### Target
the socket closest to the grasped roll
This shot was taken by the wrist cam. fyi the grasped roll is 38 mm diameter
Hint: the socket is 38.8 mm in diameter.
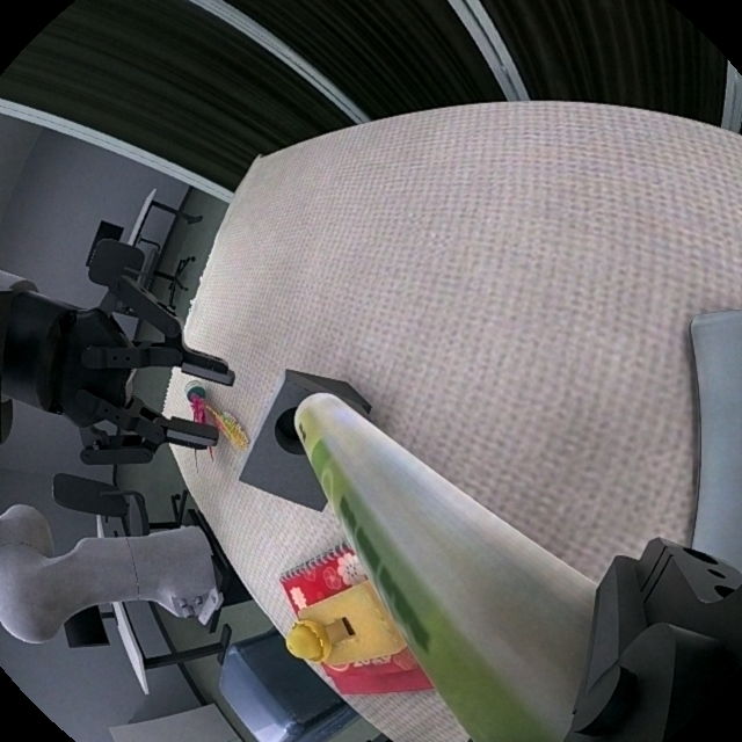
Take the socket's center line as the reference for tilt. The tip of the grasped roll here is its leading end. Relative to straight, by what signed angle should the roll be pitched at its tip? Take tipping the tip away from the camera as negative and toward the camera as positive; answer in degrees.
+2°

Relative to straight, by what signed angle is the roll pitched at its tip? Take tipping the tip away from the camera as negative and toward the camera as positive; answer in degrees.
-2°

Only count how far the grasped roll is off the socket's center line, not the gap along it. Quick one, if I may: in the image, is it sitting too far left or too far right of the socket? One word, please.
right

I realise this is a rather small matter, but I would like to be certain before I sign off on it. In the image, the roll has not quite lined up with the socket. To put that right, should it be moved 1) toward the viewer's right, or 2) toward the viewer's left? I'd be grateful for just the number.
2

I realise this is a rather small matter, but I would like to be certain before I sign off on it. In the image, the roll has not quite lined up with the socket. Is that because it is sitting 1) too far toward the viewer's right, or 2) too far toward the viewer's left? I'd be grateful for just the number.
1

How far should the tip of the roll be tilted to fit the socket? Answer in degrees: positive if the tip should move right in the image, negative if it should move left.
+6°

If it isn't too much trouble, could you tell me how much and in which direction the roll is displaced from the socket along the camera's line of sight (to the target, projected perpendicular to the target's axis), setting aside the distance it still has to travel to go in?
11.4 mm toward the camera

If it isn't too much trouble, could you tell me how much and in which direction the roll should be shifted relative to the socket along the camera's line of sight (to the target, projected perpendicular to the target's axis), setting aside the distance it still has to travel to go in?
11.4 mm away from the camera

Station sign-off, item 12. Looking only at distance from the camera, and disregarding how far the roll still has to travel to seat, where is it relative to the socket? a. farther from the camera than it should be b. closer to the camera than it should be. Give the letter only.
b
